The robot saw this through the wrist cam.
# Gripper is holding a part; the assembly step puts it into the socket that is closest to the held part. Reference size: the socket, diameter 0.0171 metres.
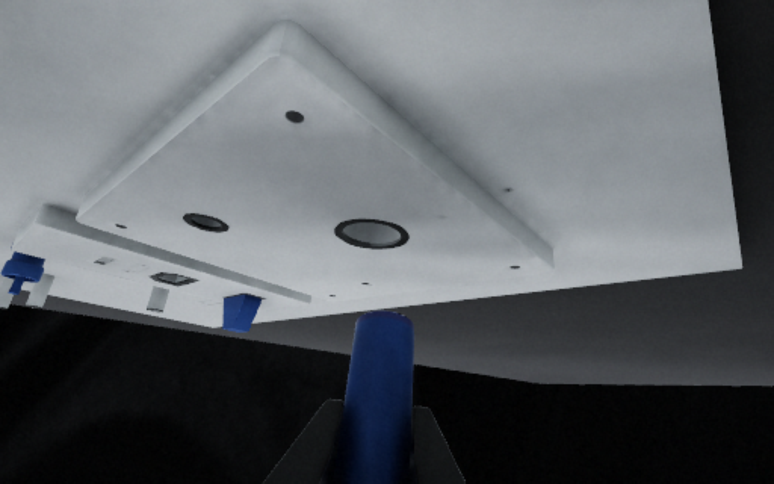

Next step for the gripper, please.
Swing the part's rear end 19° away from the camera, pivoting on its leading end. Shift the part 0.0062 m left and 0.0028 m toward the camera. Then slide it straight in.
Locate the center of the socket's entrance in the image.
x=371, y=235
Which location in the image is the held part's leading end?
x=385, y=325
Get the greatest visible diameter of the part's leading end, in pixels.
59 px
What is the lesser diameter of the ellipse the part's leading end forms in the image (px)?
29 px
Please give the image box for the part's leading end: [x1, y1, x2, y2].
[356, 309, 414, 339]
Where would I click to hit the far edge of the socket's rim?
x=371, y=245
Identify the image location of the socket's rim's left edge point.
x=342, y=232
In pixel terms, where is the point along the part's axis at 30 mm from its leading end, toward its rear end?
x=374, y=443
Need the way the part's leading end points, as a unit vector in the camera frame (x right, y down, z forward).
[0.08, -0.75, 0.66]
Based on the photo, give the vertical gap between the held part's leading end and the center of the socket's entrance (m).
0.0251 m
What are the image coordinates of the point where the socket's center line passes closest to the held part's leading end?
x=362, y=321
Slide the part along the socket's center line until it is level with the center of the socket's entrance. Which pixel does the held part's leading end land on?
x=392, y=240
